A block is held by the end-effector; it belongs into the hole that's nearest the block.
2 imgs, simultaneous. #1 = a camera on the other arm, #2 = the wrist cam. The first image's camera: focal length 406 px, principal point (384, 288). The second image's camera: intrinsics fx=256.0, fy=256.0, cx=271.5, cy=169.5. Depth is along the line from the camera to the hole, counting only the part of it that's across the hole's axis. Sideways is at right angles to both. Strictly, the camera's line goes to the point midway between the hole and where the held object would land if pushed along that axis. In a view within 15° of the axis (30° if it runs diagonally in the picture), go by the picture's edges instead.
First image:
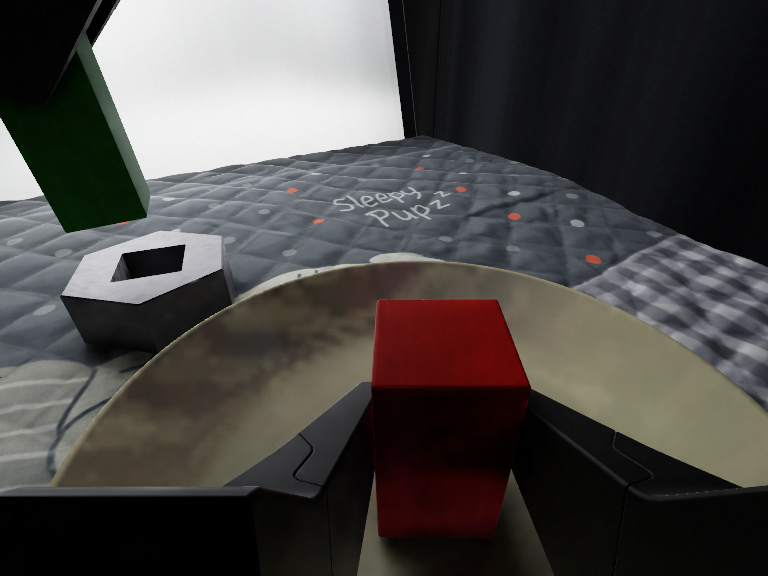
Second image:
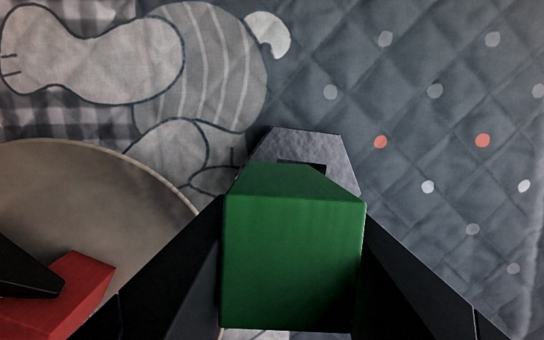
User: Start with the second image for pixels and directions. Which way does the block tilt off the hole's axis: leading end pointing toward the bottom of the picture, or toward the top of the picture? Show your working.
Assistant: Leading end at (276, 193)
50 mm back along its center line: (284, 233)
If it were straight, that would be at (287, 243)
The difference has a component of 9.3 px toward the top of the picture
At about 3.52 px/mm, that's 9.3 / 3.52 = 2.6 mm
Its rear end leans asin(2.6 / 50) = 3° that way, so its leading end points toward the bottom of the picture
=> Down

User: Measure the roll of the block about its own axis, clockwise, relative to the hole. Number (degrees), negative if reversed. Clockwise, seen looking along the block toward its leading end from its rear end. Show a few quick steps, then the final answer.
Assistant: Across its leading end, its midline runs from (246, 191) to (306, 194)
Matched to the hole, that would run from (246, 189) to (306, 196)
So it's rolled about 3° counterclockwise
=> -3

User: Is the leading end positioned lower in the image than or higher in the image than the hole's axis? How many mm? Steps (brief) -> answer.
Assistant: Leading end at (276, 193), hole at (298, 186)
Gap along the axis ≈ 31.7 mm
Pushed straight in, it lands at (273, 178)
Its miss has a component of 8.3 px toward the top of the picture
Scale that way ≈ 1.67 px/mm
Offset = 8.3 / 1.67 = 5.0 mm
=> 5.0 mm higher

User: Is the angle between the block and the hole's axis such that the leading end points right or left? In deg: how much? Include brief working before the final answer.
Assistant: Leading end at (276, 193)
50 mm back along its center line: (284, 233)
If it were straight, that would be at (287, 243)
The difference has a component of 2.7 px left
At about 3.75 px/mm, that's 2.7 / 3.75 = 0.7 mm
Its rear end leans asin(0.7 / 50) = 1° that way, so its leading end points right
=> 1 degree right

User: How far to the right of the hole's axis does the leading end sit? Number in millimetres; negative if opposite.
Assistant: -14.5
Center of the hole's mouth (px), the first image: (150, 261)
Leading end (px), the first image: (112, 212)
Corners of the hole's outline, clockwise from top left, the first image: (122, 253), (185, 244), (181, 271), (109, 282)
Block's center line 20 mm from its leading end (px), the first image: (89, 164)
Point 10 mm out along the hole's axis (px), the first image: (143, 243)
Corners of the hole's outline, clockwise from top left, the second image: (276, 158), (327, 164), (318, 213), (270, 207)
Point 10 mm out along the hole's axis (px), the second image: (300, 191)
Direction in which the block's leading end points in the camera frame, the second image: [-0.02, -0.13, 0.99]
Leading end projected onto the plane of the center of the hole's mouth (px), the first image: (138, 278)
